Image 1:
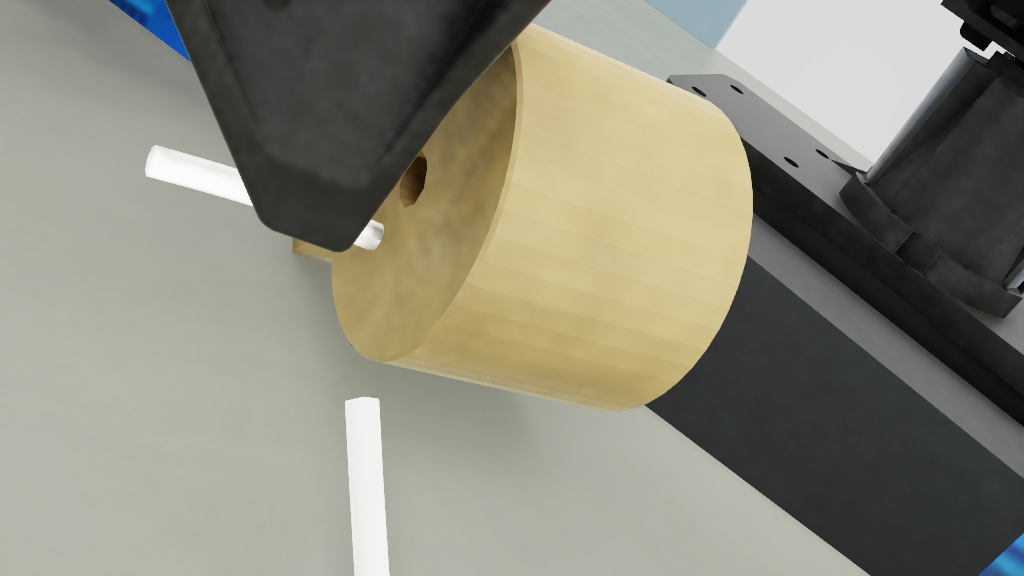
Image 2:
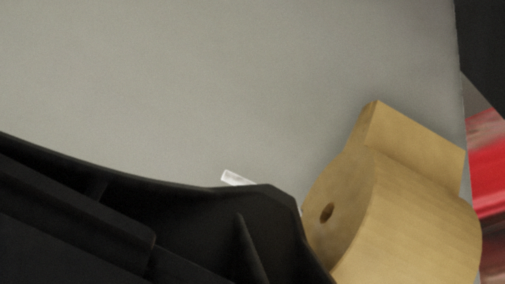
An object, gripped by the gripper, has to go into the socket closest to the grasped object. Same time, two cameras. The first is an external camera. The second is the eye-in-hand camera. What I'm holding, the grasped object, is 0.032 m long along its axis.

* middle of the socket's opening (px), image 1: [413, 178]
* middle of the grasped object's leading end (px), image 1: [378, 237]
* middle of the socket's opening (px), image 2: [326, 212]
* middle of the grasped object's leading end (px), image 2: [300, 214]
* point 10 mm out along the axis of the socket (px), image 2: [301, 200]
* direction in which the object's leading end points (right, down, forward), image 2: [0.85, 0.47, 0.23]
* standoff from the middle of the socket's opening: 5 mm
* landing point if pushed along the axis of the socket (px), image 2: [311, 220]
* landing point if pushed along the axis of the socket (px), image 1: [409, 246]

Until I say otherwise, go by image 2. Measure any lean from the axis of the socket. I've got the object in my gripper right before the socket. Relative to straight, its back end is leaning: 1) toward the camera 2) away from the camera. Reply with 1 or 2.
1

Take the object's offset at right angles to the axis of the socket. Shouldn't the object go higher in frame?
Yes

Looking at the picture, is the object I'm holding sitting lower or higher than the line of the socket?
lower

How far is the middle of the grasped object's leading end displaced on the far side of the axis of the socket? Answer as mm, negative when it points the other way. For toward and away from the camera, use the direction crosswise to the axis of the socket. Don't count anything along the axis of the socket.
10

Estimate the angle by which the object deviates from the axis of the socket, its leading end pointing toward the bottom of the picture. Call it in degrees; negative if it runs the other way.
1
